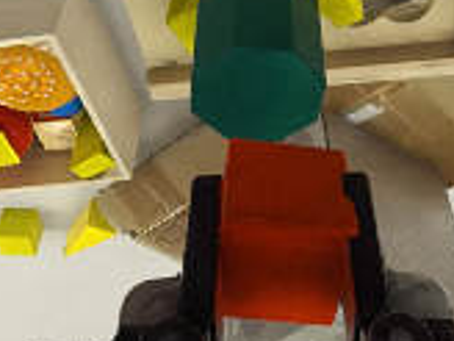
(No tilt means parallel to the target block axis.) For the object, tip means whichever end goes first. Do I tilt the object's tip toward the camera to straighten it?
Yes.
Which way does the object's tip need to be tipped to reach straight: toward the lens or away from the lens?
Toward the lens, by 14°.
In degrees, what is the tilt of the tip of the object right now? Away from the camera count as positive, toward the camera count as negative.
+14°
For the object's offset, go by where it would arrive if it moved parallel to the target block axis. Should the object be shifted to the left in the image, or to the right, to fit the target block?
It should be shifted to the left.
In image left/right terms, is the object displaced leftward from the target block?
No
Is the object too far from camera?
Yes
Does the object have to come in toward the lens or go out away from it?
in
